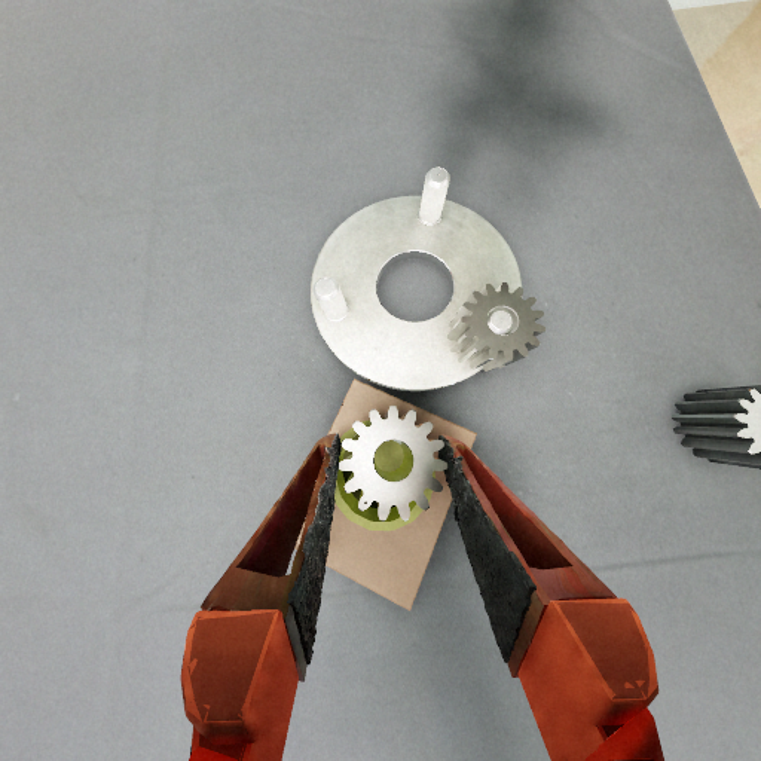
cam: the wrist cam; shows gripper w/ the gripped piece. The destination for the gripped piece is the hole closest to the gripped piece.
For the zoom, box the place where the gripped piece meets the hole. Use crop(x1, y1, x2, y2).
crop(280, 320, 520, 560)
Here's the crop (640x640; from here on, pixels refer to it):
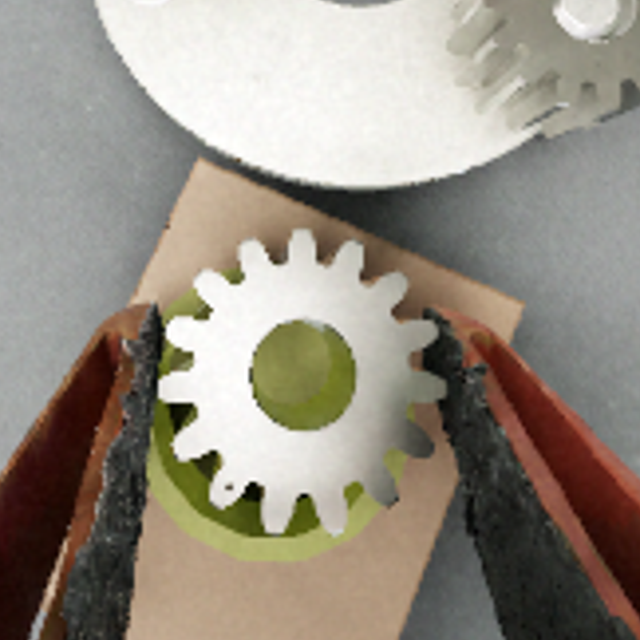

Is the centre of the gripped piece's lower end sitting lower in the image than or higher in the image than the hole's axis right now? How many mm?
8.7 mm higher

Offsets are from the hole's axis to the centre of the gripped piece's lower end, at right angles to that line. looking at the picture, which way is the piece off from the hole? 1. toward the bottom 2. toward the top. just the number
2

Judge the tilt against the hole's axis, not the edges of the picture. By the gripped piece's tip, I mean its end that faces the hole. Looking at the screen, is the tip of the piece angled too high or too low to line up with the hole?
Too low

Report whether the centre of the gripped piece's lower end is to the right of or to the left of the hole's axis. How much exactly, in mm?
3.7 mm right

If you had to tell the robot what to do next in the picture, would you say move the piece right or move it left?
I'd say move it left.
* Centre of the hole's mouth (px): (270, 406)
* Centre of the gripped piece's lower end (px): (290, 361)
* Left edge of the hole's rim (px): (149, 405)
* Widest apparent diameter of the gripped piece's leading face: 239 px
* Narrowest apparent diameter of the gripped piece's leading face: 225 px
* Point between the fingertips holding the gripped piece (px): (293, 337)
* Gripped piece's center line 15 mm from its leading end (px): (297, 367)
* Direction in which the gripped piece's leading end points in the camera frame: [-0.04, 0.26, 0.97]

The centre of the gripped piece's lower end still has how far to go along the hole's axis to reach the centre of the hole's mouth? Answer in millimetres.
Unclear from nearly end-on: probably 1 to 14 mm. A side view would settle it.
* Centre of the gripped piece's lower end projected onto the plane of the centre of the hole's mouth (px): (290, 358)
